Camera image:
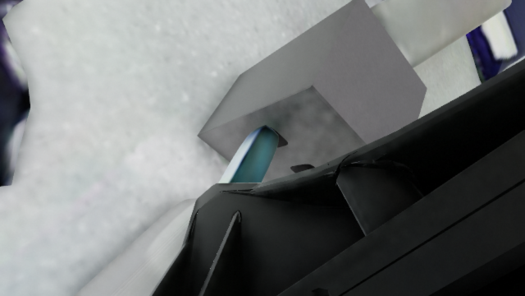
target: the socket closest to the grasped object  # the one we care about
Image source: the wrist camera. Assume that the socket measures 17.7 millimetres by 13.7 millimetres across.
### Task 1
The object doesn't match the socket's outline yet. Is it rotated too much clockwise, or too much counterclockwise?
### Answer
It's rotated too much counterclockwise.
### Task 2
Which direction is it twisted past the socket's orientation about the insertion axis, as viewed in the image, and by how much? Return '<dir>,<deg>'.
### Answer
counterclockwise,4.7
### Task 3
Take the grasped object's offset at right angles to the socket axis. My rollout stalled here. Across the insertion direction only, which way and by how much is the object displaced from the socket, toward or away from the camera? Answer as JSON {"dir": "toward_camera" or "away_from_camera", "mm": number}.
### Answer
{"dir": "toward_camera", "mm": 8}
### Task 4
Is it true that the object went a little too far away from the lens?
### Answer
No
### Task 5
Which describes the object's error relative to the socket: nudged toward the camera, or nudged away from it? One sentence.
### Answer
It's nudged toward the camera.
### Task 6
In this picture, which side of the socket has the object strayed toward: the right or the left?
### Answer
It has strayed toward the left.
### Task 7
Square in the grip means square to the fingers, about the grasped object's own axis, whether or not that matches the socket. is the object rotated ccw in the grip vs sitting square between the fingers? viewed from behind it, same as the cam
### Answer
yes
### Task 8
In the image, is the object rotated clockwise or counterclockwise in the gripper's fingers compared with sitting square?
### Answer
counterclockwise
